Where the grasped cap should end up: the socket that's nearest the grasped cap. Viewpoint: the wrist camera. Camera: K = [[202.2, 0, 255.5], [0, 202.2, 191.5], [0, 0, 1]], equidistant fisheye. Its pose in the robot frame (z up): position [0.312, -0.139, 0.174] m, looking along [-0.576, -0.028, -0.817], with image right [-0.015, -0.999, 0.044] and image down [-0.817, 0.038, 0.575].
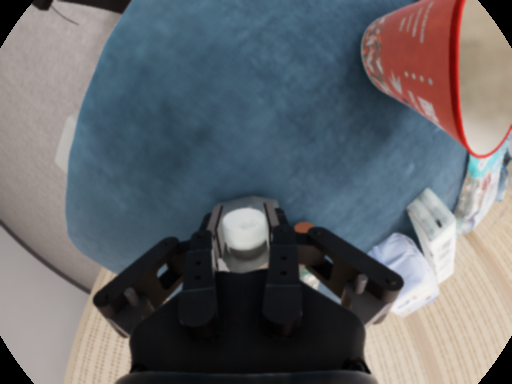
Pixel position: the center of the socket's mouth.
(246, 242)

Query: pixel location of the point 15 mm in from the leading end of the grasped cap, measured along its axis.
(243, 219)

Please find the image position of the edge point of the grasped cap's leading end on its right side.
(265, 233)

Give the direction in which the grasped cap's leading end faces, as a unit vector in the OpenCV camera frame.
[0.07, 0.91, 0.40]

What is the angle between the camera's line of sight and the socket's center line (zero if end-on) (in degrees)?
29.0°

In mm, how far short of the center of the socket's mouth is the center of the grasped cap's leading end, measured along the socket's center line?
7 mm

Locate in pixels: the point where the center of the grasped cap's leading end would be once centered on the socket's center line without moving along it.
(245, 237)

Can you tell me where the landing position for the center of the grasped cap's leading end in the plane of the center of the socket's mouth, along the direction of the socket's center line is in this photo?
(247, 241)

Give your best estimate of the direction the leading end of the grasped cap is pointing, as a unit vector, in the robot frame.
[-0.98, -0.05, 0.20]

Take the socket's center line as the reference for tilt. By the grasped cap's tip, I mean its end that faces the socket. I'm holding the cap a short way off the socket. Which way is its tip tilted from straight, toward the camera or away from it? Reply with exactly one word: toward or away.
toward

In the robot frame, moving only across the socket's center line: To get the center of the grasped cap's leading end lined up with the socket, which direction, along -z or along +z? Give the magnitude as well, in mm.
0 mm

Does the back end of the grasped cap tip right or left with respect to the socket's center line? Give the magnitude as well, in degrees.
right, 7.8°

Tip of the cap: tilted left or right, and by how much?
Left by 7.8°

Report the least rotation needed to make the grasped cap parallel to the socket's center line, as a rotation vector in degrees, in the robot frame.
[2, -24, 3]
